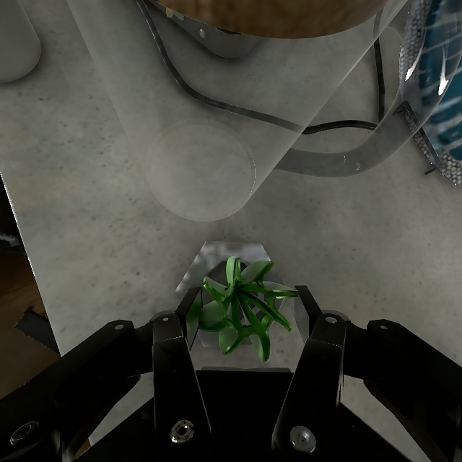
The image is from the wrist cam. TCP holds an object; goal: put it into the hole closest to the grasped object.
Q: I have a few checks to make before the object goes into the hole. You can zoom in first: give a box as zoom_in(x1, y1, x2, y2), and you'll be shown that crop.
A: zoom_in(160, 230, 290, 360)
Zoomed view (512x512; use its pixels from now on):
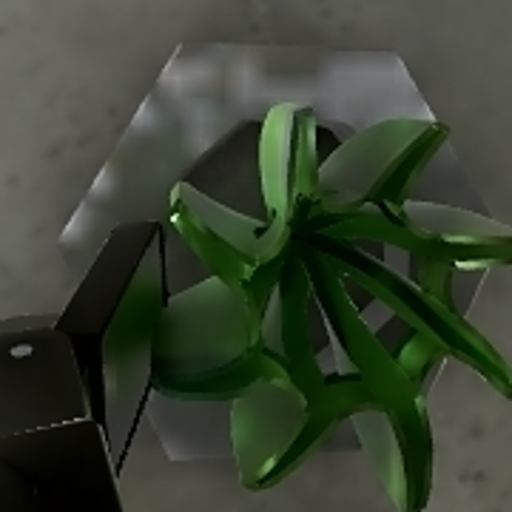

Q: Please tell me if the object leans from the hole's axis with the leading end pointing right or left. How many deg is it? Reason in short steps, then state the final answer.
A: Leading end at (294, 236)
50 mm back along its center line: (357, 312)
If it were straight, that would be at (363, 255)
The difference has a component of 5.6 px left
At about 6.82 px/mm, that's 5.6 / 6.82 = 0.8 mm
Its back end leans asin(0.8 / 50) = 1° that way, so its leading end points right
So: Right, 1 degree

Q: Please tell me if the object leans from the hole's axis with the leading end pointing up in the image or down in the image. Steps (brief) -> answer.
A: Leading end at (294, 236)
50 mm back along its center line: (357, 312)
If it were straight, that would be at (363, 255)
The difference has a component of 57.1 px down in the image
At about 7.34 px/mm, that's 57.1 / 7.34 = 7.8 mm
Its back end leans asin(7.8 / 50) = 9° that way, so its leading end points up in the image
So: Up
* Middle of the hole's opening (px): (290, 241)
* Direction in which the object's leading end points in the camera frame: [-0.16, 0.04, 0.99]

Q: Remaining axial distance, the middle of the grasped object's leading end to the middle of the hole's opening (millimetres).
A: Unclear from nearly end-on: about 0 to 18 mm. A look from the side would help.
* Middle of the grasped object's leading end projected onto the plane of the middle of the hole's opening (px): (291, 235)
